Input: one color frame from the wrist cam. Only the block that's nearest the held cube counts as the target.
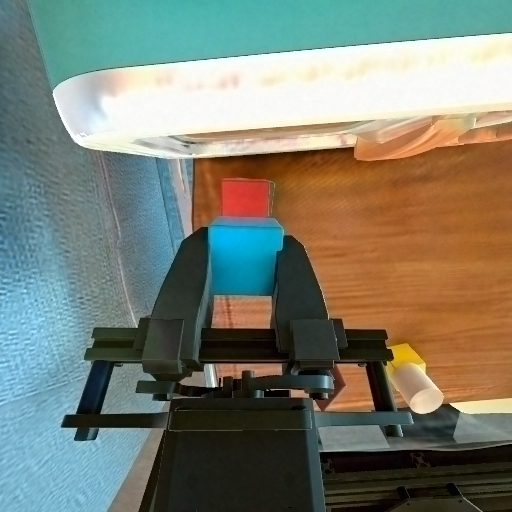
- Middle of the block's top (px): (244, 229)
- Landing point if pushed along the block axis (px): (245, 230)
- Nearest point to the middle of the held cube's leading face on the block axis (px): (244, 245)
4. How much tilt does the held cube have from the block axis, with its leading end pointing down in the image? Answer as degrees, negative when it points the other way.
3
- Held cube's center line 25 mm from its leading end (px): (245, 260)
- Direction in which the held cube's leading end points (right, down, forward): [-0.04, -0.28, 0.96]
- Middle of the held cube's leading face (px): (245, 245)
